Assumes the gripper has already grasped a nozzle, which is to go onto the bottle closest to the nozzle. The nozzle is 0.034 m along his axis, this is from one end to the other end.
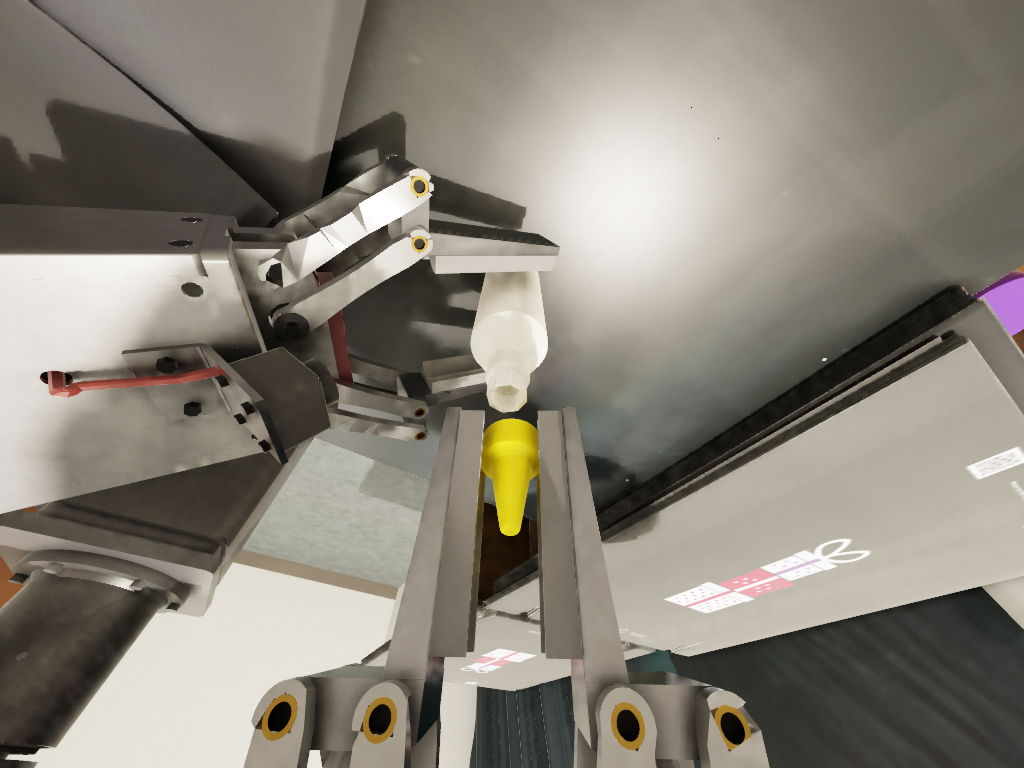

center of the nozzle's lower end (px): [511, 439]
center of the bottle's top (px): [506, 397]
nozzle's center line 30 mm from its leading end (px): [510, 517]
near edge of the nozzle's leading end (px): [512, 417]
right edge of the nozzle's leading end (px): [540, 440]
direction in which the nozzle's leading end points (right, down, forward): [0.01, -0.56, 0.83]
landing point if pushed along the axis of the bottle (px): [512, 407]
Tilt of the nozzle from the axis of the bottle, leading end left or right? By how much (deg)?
0°
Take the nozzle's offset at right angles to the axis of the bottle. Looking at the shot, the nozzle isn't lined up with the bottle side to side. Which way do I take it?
Left
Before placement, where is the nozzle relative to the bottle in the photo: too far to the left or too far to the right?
It's too far to the right.
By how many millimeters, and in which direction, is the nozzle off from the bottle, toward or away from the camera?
5.0 mm away from the camera
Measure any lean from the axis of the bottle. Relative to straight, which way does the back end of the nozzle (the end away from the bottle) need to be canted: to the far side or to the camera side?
Far side
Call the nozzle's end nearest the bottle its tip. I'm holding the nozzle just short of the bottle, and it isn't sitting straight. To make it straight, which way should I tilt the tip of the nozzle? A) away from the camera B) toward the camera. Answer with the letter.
B
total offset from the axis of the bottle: 5.4 mm
